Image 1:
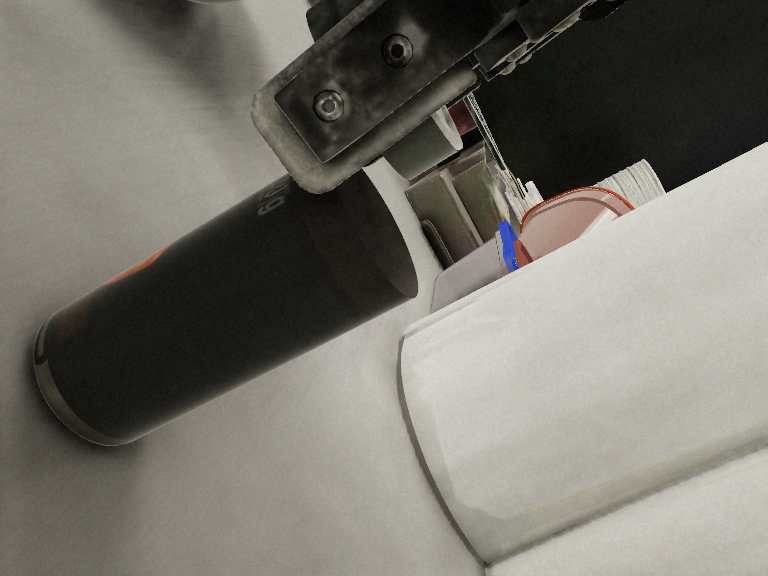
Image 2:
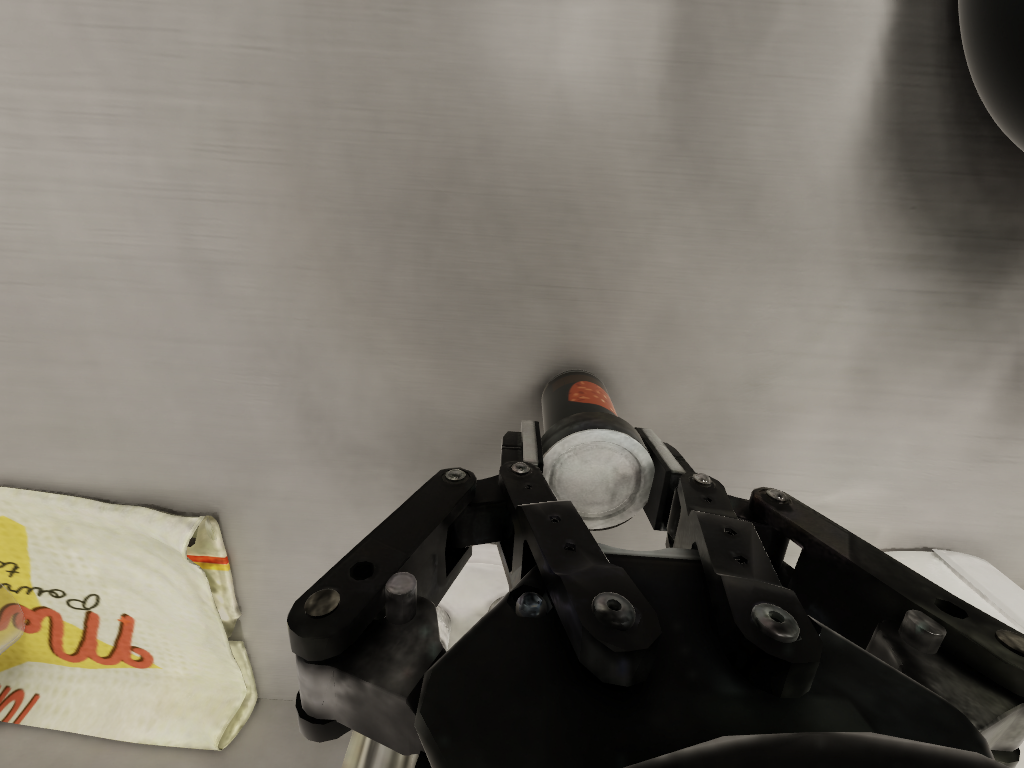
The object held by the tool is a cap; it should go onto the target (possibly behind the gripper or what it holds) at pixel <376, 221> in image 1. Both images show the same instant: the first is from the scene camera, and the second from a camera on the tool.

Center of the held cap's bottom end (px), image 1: (362, 96)
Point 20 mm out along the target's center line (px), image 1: (451, 180)
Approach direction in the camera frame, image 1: [-0.86, 0.45, 0.27]
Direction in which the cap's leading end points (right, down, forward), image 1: [-0.84, 0.47, 0.27]
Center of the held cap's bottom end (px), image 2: (589, 461)
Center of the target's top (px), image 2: (597, 494)
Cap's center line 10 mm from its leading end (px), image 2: (593, 477)
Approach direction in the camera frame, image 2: [0.03, -0.41, 0.91]
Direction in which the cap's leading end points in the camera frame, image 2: [0.02, -0.39, 0.92]
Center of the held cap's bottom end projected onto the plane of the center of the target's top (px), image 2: (584, 441)
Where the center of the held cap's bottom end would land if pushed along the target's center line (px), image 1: (311, 128)
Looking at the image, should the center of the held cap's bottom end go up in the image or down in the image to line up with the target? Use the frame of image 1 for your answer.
Down
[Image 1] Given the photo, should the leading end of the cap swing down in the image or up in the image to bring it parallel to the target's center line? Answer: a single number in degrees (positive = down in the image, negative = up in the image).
-1.5
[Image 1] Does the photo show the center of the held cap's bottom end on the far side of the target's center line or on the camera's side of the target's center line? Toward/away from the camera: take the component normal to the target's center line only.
Camera's side
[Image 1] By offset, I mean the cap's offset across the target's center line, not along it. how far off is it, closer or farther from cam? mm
closer, 9 mm
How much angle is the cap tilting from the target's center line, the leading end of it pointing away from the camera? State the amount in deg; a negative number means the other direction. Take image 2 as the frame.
1.3
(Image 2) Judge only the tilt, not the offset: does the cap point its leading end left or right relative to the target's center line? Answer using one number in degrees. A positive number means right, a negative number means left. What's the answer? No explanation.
-0.7
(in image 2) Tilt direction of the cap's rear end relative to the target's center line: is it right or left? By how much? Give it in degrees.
Right, 0.7 deg
